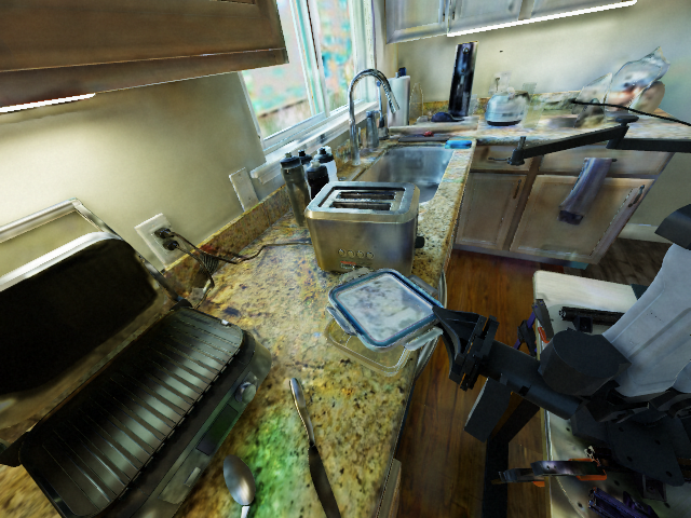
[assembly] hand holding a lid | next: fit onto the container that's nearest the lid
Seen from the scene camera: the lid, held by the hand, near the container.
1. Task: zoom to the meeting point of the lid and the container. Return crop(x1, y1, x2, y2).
crop(220, 220, 450, 450)
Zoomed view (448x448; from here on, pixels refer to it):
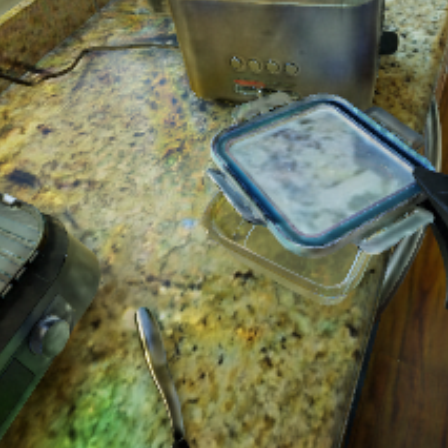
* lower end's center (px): [318, 165]
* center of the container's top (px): [302, 196]
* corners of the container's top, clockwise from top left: [269, 120], [410, 167], [349, 307], [189, 227]
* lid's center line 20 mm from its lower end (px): [319, 150]
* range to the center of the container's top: 49.8 cm
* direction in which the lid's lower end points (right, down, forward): [0.01, 0.84, 0.54]
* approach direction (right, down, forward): [0.13, 0.76, 0.63]
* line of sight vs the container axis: 36°

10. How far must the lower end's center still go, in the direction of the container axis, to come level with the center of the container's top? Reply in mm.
Unclear at this size: about 0 to 40 mm. A closer look would settle it.
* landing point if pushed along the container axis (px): [319, 180]

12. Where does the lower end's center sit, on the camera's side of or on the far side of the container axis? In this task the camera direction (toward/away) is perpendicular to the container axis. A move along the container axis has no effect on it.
far side

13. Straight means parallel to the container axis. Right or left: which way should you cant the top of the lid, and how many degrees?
Left, 7 degrees

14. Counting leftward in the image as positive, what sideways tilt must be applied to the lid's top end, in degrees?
7°

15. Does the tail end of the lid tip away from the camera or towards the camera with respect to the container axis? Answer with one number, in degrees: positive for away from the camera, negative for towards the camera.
8
